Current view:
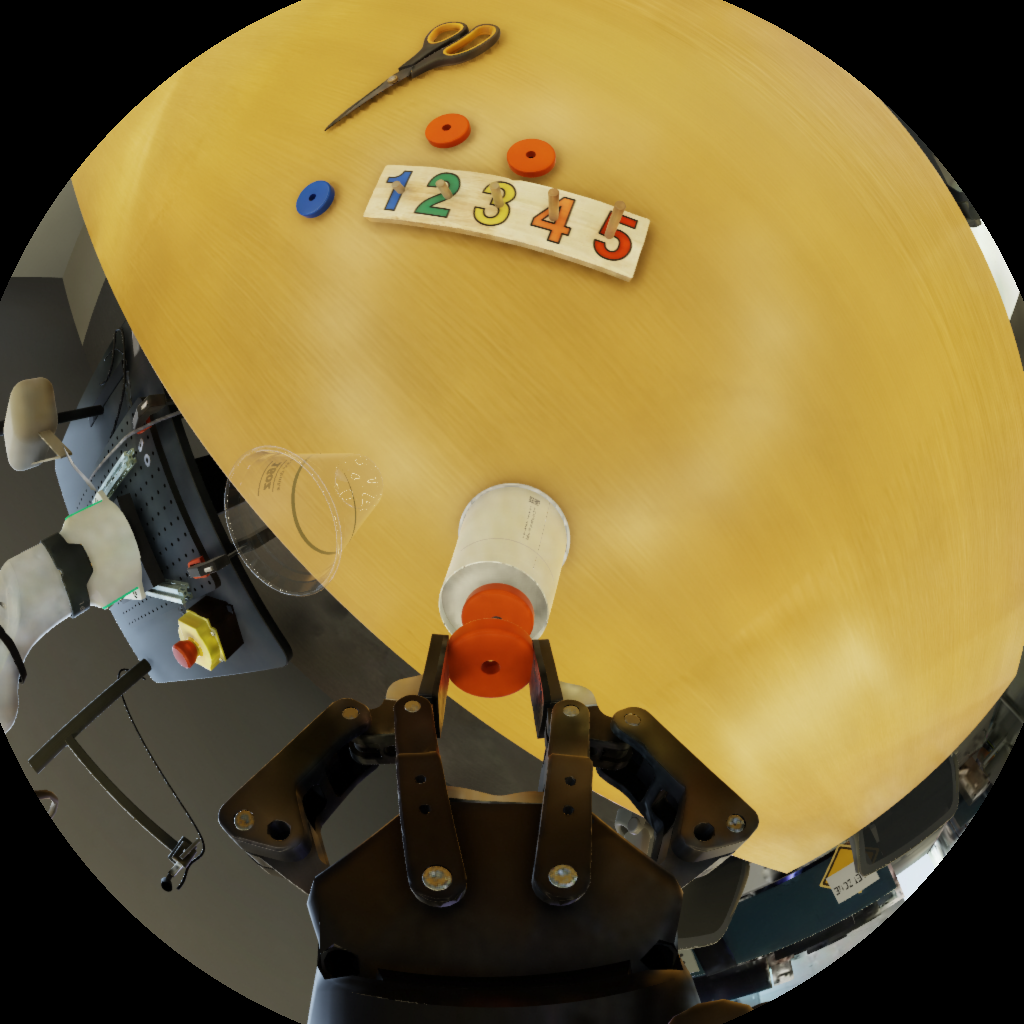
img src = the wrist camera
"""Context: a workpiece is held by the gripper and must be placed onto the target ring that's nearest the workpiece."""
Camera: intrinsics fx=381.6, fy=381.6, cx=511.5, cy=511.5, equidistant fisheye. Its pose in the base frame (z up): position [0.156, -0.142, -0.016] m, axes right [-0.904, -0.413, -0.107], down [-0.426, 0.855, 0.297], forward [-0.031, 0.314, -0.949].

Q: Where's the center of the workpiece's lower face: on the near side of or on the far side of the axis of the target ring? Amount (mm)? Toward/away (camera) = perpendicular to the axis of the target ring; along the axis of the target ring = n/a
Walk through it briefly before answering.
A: Leading end at (490, 652), target ring at (496, 622)
Gap along the axis ≈ 34.4 mm
Pushed straight on, it lands at (501, 610)
Its miss has a component of 13.2 px to the near side
Scale that way ≈ 1.63 px/mm
Offset = 13.2 / 1.63 = 8.1 mm
Answer: Near side, 8.1 mm
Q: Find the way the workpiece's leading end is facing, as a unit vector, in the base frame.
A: [0.15, 0.06, -0.99]
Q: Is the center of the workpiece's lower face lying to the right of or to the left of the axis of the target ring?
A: Right
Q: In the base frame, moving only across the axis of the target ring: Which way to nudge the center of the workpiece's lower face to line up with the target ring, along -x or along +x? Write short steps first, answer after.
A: Move right ≈ -0.8 mm, along [-0.98, -0.20, 0.00]
Move to the far side ≈ 8.1 mm, along [-0.20, 0.98, 0.00]
x: -0.8 × -0.98 + 8.1 × -0.2 = -0.8 mm
Answer: -x
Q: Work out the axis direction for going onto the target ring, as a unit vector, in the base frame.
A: [0.00, 0.00, -1.00]
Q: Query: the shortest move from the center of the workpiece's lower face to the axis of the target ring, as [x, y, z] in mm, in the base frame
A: [-0.9, 8.1, 0.0]
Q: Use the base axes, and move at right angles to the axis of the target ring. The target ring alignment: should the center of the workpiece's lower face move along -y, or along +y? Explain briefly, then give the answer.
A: Move right ≈ -0.8 mm, along [-0.98, -0.20, 0.00]
Move to the far side ≈ 8.1 mm, along [-0.20, 0.98, 0.00]
y: -0.8 × -0.2 + 8.1 × 0.98 = 8.1 mm
Answer: +y
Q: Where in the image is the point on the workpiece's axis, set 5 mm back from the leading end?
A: (490, 660)
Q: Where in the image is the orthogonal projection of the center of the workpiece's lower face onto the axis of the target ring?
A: (485, 665)
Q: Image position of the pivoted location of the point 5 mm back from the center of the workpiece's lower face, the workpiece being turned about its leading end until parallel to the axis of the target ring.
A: (488, 660)
